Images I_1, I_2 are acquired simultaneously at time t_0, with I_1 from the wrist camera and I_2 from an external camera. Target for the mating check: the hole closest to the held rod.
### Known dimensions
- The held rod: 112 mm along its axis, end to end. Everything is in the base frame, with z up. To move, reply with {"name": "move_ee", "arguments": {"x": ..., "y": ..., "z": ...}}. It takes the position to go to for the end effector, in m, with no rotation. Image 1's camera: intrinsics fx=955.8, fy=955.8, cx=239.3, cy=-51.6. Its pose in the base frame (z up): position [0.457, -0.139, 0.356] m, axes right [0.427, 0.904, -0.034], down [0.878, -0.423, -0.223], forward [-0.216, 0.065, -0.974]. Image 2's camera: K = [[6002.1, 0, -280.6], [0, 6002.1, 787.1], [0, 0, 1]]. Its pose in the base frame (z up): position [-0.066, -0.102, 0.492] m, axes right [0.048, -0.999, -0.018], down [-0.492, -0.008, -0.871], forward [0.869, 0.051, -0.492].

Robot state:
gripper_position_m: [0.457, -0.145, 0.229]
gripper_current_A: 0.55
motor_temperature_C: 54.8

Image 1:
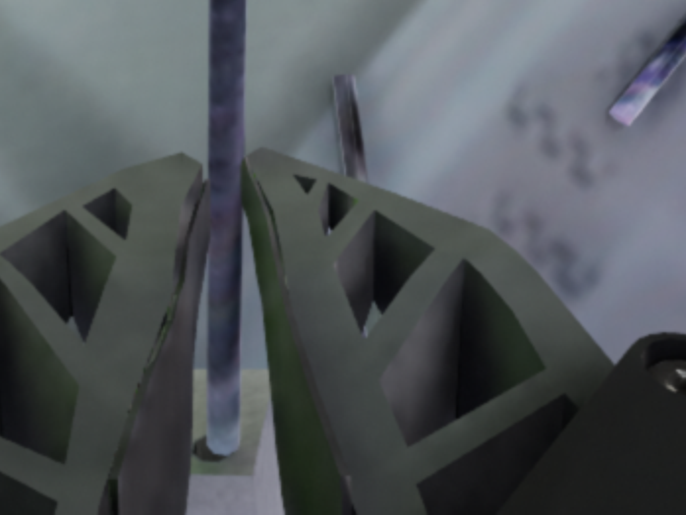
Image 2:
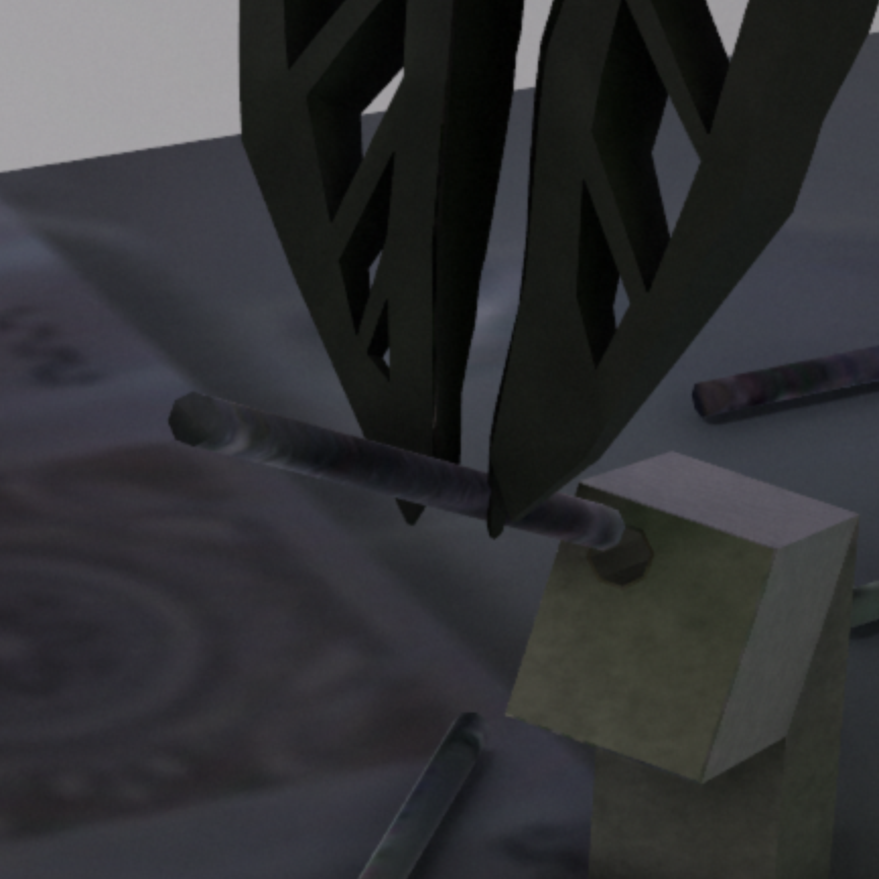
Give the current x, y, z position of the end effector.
[0.457, -0.145, 0.229]
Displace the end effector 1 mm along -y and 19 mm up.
{"name": "move_ee", "arguments": {"x": 0.457, "y": -0.146, "z": 0.248}}
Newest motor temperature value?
54.8 C
